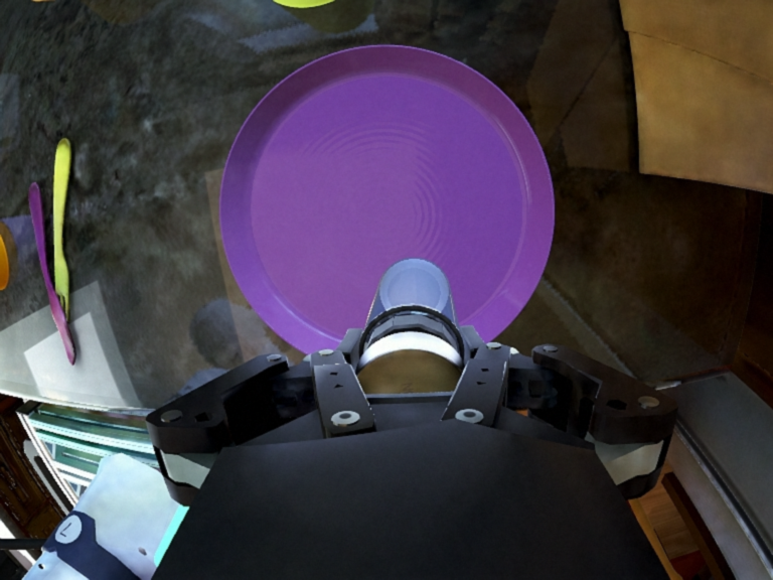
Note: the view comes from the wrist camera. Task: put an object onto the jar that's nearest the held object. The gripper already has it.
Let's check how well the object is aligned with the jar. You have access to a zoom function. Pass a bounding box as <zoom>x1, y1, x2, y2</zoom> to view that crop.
<zoom>310, 270, 520, 480</zoom>
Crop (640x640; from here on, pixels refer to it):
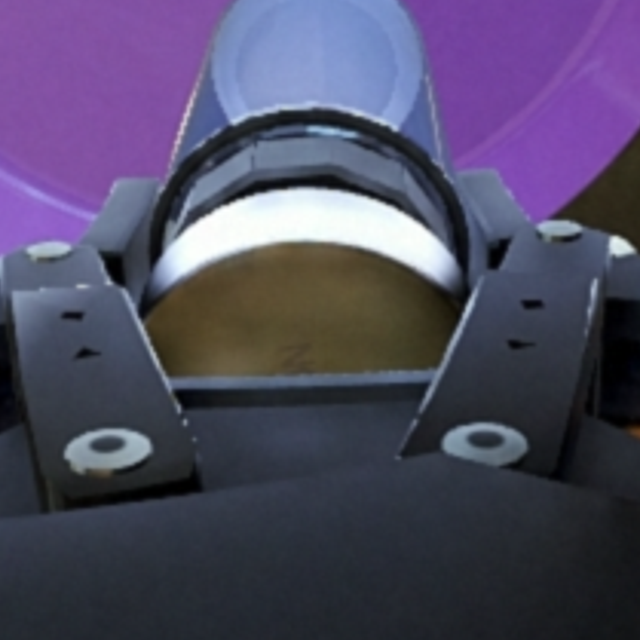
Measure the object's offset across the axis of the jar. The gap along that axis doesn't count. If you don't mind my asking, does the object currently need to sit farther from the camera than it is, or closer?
closer
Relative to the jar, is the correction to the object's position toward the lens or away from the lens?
Toward the lens
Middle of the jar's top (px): [307, 298]
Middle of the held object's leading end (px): [306, 341]
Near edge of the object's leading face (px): [313, 187]
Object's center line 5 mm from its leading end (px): [306, 363]
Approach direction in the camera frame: [0.08, -0.33, 0.94]
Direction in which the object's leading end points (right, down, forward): [0.06, -0.33, 0.94]
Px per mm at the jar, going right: 8.0
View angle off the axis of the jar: 31 degrees
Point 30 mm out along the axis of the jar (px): [300, 444]
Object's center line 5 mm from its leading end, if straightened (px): [305, 363]
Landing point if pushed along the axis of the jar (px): [307, 335]
